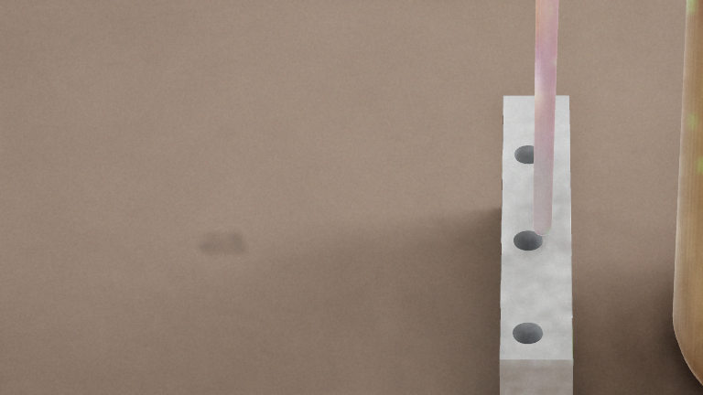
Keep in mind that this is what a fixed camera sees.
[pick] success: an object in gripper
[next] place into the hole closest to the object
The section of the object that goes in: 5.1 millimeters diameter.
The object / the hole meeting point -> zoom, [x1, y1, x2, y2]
[460, 120, 610, 270]
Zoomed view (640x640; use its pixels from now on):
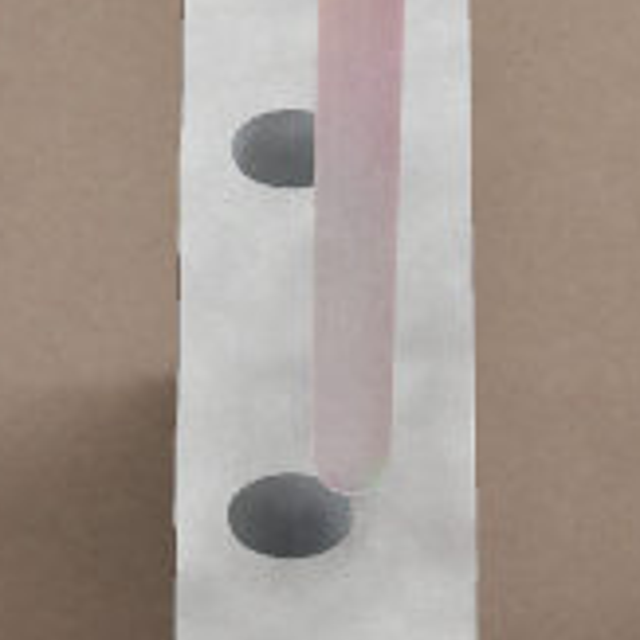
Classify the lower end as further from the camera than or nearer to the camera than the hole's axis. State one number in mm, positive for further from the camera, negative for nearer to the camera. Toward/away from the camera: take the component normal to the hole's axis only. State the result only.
-0.4
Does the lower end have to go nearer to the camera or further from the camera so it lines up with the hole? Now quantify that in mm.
Further, 0.4 mm
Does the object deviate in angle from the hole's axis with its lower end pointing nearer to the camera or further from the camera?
Nearer
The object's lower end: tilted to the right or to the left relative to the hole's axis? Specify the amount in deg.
Left, 1°
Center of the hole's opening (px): (290, 515)
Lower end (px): (350, 485)
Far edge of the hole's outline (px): (290, 472)
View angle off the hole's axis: 46°
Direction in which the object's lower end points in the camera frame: [0.02, 0.88, 0.48]
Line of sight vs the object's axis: 61°
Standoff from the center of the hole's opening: 2.9 mm
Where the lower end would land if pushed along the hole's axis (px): (349, 520)
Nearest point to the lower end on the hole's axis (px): (289, 480)
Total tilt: 14°
